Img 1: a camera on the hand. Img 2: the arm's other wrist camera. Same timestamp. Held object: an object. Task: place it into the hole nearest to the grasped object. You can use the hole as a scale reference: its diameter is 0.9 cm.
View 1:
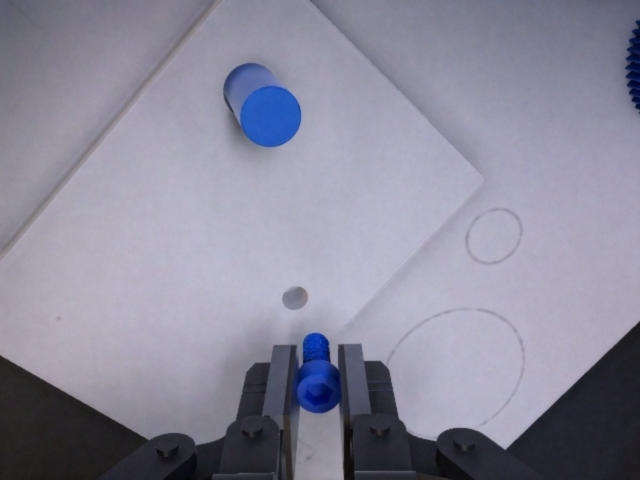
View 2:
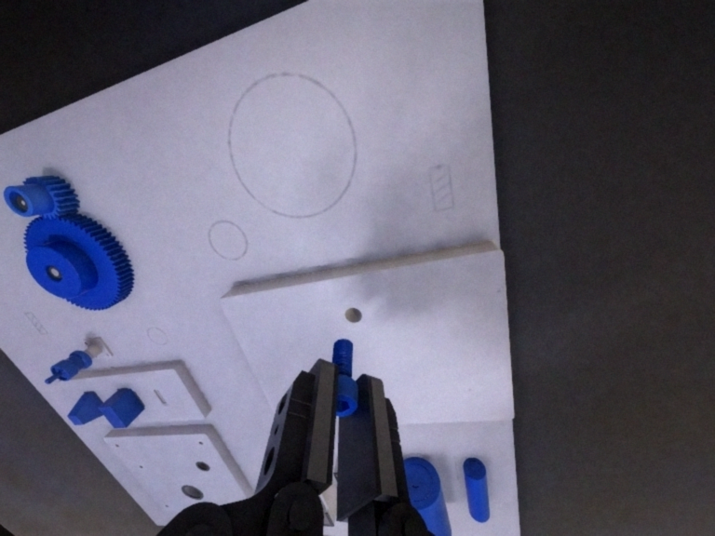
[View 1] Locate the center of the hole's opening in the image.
(295, 298)
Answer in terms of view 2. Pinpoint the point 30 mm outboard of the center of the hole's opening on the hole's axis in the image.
(342, 354)
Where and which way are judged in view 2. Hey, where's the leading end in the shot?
(343, 344)
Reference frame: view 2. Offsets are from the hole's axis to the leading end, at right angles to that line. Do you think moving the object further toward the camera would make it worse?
Yes
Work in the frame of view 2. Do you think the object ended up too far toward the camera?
Yes
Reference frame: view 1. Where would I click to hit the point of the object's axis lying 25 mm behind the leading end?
(318, 387)
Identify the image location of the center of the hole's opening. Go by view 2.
(353, 315)
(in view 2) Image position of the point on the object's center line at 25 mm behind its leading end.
(339, 397)
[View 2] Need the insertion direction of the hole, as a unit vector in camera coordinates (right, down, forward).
[0.15, -0.40, 0.91]
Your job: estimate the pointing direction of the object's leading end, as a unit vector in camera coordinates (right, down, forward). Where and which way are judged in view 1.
[-0.04, -0.35, 0.94]
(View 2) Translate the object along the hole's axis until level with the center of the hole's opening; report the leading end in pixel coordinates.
(353, 311)
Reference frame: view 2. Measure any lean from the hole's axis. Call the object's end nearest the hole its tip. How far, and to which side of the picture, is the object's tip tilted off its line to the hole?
9.3° to the left
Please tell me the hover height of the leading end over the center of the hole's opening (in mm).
27.2 mm
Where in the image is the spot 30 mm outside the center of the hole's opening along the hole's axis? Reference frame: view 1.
(313, 342)
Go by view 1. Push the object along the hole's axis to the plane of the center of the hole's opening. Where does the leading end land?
(299, 304)
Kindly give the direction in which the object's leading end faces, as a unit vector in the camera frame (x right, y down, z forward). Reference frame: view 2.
[0.02, -0.52, 0.86]
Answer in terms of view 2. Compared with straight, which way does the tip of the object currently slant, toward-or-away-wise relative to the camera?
Toward the camera
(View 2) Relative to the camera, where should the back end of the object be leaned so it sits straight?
Toward the camera
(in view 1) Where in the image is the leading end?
(315, 344)
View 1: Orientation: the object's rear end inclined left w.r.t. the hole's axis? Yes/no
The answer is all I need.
yes
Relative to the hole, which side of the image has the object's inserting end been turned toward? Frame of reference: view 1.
Right
